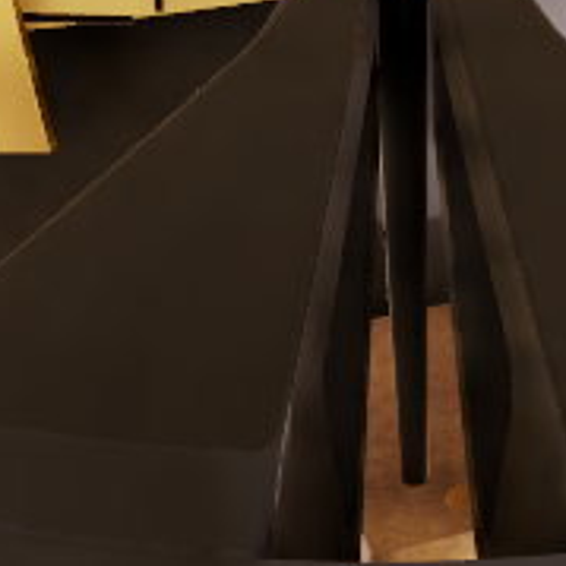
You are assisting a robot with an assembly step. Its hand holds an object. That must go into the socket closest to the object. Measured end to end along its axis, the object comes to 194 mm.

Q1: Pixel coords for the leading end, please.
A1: [414, 477]
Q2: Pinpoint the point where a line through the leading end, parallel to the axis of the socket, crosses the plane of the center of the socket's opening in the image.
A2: [416, 488]
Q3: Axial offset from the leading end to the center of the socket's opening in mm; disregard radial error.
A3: 2 mm
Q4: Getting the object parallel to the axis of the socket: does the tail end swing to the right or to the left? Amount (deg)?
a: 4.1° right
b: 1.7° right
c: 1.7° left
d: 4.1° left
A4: d
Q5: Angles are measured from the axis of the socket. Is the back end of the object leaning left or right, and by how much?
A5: Right, 4.1°
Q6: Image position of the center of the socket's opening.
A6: [470, 497]
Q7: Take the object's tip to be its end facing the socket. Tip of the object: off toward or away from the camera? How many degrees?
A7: Away, 3.1°
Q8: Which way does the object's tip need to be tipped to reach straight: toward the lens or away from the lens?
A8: Toward the lens, by 3.1°.
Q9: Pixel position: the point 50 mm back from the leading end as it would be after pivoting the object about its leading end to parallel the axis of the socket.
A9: [374, 145]
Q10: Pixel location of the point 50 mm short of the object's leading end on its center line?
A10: [408, 153]
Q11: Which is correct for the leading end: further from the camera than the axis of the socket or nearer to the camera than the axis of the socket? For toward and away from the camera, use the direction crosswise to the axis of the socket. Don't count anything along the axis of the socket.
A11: Further
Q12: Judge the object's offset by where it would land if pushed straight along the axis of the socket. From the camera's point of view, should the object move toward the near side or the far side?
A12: Toward the near side.
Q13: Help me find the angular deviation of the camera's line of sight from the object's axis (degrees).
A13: 46.4°
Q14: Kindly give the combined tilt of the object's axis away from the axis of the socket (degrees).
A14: 5.2°
